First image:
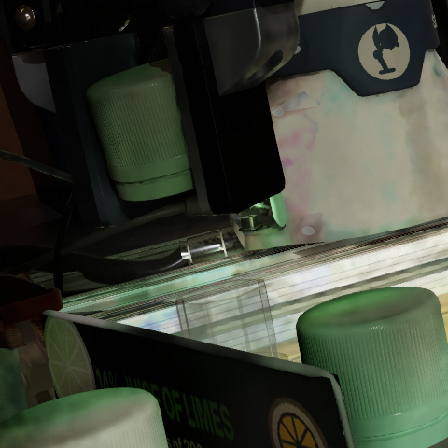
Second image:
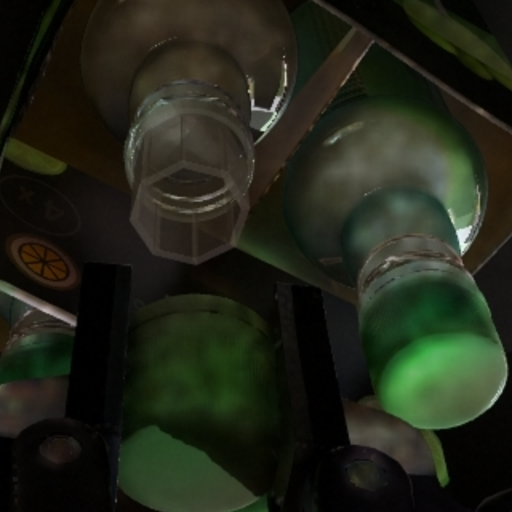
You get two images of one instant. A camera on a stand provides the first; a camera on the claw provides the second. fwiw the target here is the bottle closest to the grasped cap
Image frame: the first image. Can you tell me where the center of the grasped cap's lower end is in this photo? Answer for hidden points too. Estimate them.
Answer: (179, 177)
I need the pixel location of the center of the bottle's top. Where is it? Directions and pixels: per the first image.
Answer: (220, 291)
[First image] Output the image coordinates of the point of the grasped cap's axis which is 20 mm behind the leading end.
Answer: (150, 85)
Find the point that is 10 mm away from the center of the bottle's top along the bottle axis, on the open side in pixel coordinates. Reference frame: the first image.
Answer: (211, 246)
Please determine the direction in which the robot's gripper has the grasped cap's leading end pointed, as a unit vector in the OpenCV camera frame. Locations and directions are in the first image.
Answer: [0.24, 0.93, 0.27]
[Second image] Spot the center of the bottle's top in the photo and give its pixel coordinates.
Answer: (189, 214)
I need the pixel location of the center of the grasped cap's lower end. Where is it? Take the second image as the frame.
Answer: (195, 350)
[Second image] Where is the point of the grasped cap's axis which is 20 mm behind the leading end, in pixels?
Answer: (195, 453)
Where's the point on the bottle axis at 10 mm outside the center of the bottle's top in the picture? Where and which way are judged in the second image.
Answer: (189, 244)
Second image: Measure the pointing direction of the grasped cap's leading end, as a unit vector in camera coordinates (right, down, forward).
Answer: [0.02, -0.71, 0.71]
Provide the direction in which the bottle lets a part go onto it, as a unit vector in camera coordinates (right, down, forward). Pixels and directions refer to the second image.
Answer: [0.01, -0.57, 0.82]
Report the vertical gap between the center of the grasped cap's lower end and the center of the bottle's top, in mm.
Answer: 26.8 mm
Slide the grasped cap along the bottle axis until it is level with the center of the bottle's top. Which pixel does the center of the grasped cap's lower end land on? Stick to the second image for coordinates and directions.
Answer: (195, 258)
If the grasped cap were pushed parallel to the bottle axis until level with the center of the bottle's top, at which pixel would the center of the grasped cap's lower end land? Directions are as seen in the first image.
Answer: (204, 303)
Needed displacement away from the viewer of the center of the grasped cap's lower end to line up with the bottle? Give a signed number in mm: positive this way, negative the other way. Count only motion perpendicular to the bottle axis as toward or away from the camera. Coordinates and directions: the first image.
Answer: +8.3
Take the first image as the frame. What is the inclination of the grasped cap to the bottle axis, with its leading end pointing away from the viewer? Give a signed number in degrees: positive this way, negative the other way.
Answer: +9
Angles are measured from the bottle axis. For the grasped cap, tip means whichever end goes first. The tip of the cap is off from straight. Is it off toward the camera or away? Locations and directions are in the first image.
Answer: away
